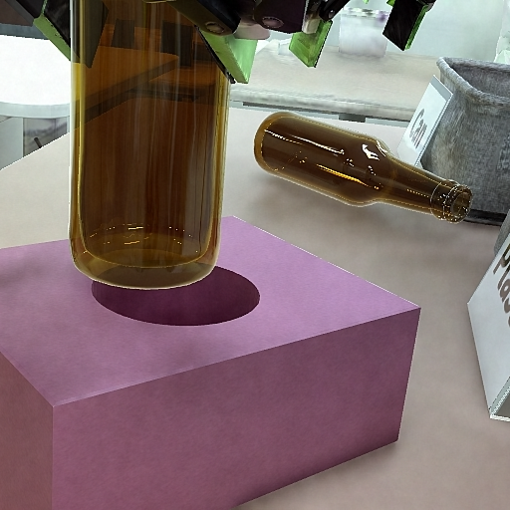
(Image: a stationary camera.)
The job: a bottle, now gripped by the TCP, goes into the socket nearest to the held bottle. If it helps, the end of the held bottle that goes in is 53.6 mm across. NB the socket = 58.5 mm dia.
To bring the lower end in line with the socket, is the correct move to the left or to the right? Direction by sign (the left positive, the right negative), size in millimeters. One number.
-12

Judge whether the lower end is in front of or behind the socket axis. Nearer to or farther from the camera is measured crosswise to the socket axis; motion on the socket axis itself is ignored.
behind
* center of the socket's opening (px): (176, 289)
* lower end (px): (144, 266)
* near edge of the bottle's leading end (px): (141, 292)
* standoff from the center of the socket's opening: 3 mm
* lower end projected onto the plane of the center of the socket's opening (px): (143, 275)
